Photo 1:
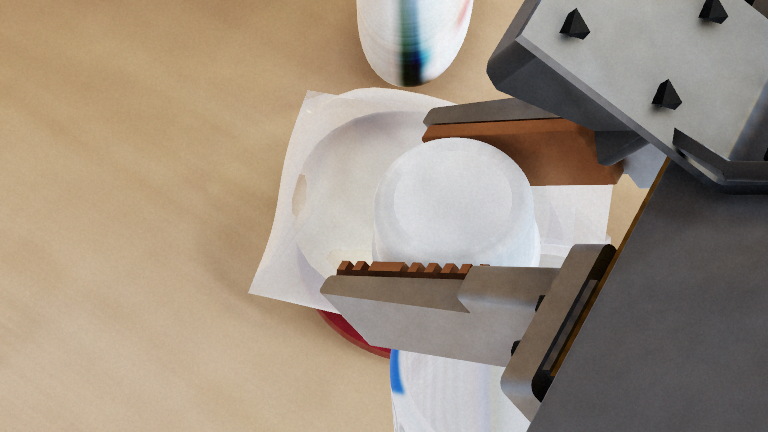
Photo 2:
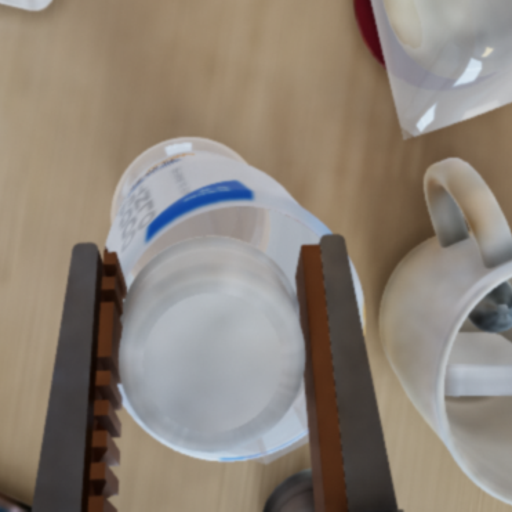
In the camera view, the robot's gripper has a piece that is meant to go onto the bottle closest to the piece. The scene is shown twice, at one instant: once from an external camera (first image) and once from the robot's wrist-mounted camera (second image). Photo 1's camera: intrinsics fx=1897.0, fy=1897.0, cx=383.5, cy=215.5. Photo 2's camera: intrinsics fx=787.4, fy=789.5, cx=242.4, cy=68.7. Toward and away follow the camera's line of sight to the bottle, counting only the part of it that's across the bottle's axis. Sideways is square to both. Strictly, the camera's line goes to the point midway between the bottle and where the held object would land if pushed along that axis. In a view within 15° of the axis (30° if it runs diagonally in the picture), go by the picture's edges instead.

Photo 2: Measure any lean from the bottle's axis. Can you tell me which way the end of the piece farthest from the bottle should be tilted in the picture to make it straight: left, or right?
Right

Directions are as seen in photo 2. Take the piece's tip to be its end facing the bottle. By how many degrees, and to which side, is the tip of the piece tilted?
5° to the right

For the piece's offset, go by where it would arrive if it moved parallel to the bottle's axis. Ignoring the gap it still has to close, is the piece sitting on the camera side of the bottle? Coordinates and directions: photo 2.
Yes

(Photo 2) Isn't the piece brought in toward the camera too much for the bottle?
Yes

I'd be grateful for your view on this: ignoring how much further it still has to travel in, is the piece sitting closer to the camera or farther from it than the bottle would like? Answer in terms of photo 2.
closer

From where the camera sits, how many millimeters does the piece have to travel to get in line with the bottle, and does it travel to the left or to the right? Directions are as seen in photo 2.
4.3 mm, to the right
